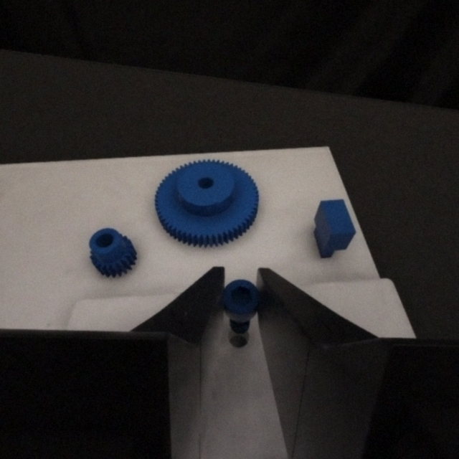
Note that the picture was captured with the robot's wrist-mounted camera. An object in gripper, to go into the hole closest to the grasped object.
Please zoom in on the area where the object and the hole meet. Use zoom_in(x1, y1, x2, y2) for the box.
zoom_in(180, 270, 280, 370)
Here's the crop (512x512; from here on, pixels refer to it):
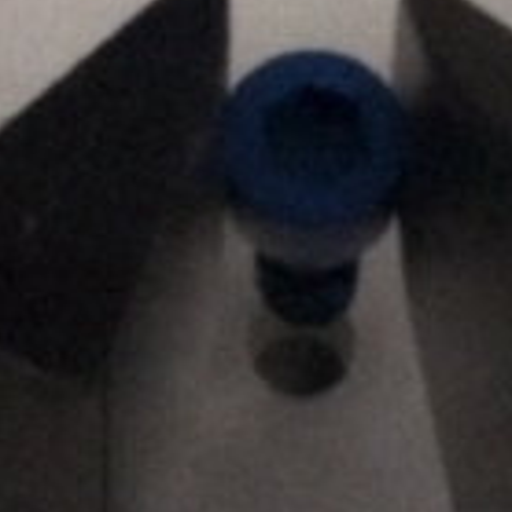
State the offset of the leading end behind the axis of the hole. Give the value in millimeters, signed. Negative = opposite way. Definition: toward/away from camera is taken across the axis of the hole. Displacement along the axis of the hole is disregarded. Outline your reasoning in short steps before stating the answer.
Leading end at (307, 277), hole at (300, 340)
Gap along the axis ≈ 8.2 mm
Pushed straight in, it lands at (305, 308)
Its miss has a component of 33.1 px away from the viewer
Scale that way ≈ 12.01 px/mm
Offset = 33.1 / 12.01 = 2.8 mm
Final answer: 2.8
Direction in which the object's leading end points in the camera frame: [0.01, 0.59, 0.81]
